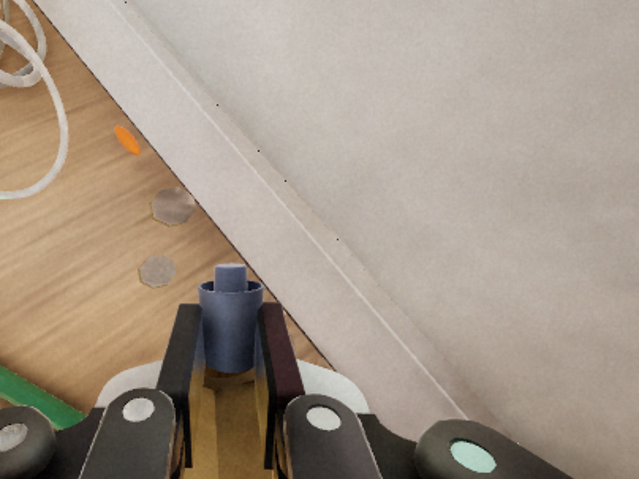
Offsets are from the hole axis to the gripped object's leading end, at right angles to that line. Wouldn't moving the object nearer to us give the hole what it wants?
No

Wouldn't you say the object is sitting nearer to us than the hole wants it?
Yes

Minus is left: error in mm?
3.5 mm

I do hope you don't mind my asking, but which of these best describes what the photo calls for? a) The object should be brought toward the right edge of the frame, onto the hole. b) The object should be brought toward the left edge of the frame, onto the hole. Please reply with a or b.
b
